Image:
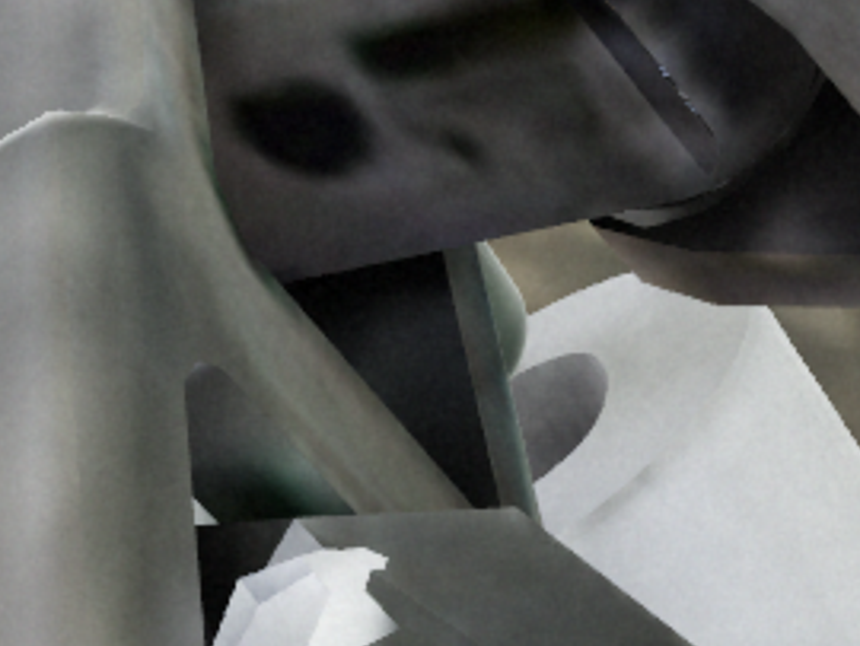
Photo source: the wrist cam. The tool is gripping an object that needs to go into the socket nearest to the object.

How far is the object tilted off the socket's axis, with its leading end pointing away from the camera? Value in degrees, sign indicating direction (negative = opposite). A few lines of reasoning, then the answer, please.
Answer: If it were straight, the object would be seen about 71° from end-on
It's seen about 71° from end-on
Its rear end leans 71 - 71 = 0°
So: 0

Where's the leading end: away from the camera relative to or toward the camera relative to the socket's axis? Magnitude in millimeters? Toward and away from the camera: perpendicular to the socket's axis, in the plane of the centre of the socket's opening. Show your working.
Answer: Leading end at (460, 387), socket at (511, 435)
Gap along the axis ≈ 2.6 mm
Pushed straight in, it lands at (489, 430)
Its miss has a component of 16.8 px away from the camera
Scale that way ≈ 7.05 px/mm
Offset = 16.8 / 7.05 = 2.4 mm
So: 2.4 mm away
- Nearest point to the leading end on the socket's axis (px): (483, 392)
